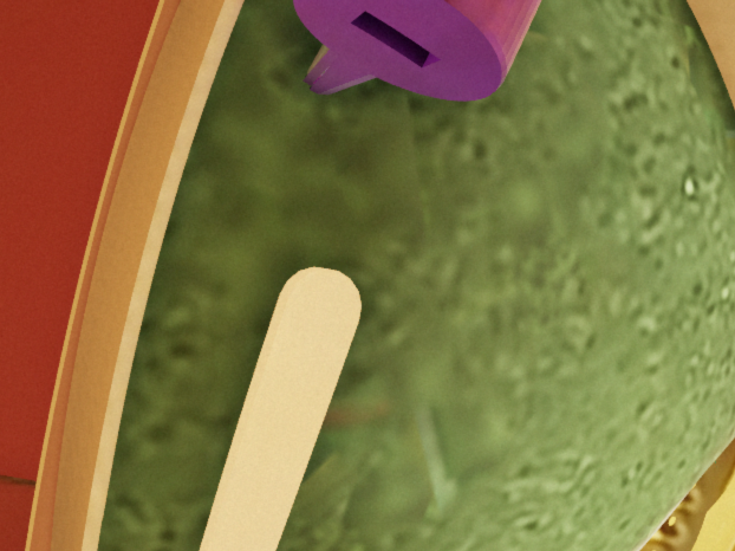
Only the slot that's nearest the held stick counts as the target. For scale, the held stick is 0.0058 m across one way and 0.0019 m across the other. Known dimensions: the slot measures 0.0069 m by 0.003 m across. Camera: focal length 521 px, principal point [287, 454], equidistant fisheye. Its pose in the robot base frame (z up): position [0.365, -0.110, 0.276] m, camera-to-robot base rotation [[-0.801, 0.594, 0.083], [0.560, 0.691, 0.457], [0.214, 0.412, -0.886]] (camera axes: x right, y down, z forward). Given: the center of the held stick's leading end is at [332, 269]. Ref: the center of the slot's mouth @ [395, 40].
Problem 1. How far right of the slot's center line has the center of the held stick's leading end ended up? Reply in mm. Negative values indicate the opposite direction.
+4
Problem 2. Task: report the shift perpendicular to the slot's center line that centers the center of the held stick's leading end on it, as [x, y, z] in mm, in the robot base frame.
[1.6, -2.8, -1.6]
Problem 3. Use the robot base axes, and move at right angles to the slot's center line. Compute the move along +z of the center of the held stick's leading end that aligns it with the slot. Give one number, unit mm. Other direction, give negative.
-2
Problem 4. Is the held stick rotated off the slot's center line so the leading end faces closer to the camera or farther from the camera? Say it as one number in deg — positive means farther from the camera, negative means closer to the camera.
+1
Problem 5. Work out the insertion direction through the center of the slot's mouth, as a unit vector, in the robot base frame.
[-0.87, -0.49, 0.00]
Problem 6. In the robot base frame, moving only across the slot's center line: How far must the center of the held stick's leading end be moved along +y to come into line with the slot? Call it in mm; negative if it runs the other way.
-3
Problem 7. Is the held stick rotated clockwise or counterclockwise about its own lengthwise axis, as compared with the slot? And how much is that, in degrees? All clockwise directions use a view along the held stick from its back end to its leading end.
3° clockwise
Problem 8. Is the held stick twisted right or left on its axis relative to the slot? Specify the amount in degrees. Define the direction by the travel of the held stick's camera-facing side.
3° right
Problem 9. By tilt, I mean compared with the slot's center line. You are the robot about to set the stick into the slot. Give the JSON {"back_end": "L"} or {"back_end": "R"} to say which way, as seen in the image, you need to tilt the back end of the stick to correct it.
{"back_end": "L"}
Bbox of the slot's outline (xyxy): [350, 10, 440, 67]
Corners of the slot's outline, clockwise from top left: [350, 22], [365, 10], [440, 59], [421, 67]
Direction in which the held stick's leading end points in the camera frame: [0.31, -0.90, -0.30]
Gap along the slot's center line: 19 mm
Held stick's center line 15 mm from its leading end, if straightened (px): [247, 449]
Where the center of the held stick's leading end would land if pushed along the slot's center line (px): [439, 57]
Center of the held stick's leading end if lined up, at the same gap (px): [288, 249]
